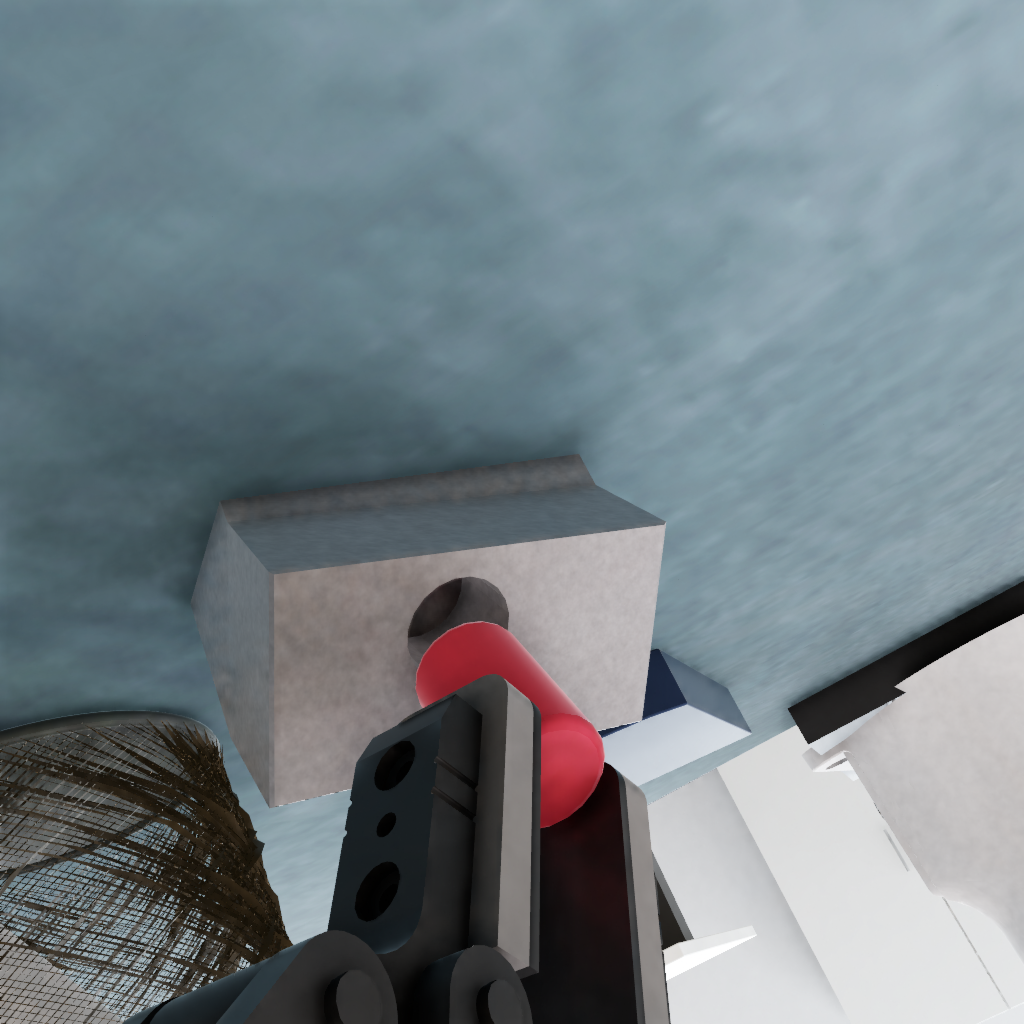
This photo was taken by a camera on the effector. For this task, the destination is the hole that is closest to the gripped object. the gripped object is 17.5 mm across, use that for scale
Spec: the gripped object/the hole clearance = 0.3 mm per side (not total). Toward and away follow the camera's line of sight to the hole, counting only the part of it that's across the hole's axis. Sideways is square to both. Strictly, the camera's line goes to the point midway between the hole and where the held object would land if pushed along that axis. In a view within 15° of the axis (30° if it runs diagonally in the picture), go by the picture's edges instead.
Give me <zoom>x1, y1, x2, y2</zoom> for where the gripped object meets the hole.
<zoom>290, 520, 680, 910</zoom>
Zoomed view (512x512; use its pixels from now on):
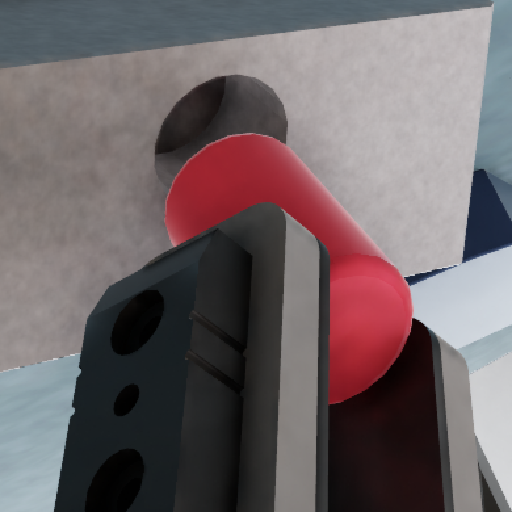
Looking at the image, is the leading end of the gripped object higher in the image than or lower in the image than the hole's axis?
Lower
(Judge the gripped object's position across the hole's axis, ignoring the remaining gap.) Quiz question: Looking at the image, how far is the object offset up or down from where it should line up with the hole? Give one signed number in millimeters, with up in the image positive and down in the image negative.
-3.8 mm
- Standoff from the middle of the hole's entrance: 9.0 mm
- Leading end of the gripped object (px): (232, 196)
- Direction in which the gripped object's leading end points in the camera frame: [-0.41, -0.36, 0.84]
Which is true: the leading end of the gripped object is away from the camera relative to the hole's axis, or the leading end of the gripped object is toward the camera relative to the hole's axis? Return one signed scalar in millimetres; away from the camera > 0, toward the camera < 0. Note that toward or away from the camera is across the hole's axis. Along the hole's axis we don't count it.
-0.5
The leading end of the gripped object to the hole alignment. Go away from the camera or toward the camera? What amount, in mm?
0.5 mm away
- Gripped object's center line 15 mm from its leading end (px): (284, 264)
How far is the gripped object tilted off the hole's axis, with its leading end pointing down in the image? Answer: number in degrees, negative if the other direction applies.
-5
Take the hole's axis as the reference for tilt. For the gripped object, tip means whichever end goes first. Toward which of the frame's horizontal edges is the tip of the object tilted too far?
Toward the top edge
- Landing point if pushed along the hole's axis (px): (199, 164)
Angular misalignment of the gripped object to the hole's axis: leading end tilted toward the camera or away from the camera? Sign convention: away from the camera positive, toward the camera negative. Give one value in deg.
+1
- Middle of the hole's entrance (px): (222, 144)
